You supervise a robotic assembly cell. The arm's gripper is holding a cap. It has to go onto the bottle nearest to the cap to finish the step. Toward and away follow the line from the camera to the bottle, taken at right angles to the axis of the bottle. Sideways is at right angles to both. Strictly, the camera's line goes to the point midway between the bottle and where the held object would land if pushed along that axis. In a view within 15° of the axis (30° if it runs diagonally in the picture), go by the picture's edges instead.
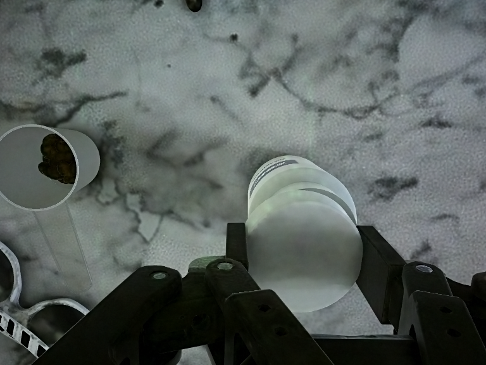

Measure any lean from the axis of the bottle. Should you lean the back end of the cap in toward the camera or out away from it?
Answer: toward
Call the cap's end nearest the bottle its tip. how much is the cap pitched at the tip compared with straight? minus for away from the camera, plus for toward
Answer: +8°
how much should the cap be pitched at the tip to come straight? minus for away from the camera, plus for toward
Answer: -8°
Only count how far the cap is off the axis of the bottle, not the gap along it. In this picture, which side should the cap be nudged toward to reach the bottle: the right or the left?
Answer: It should be nudged toward the right.
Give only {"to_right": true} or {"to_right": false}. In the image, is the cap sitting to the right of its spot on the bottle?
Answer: {"to_right": false}
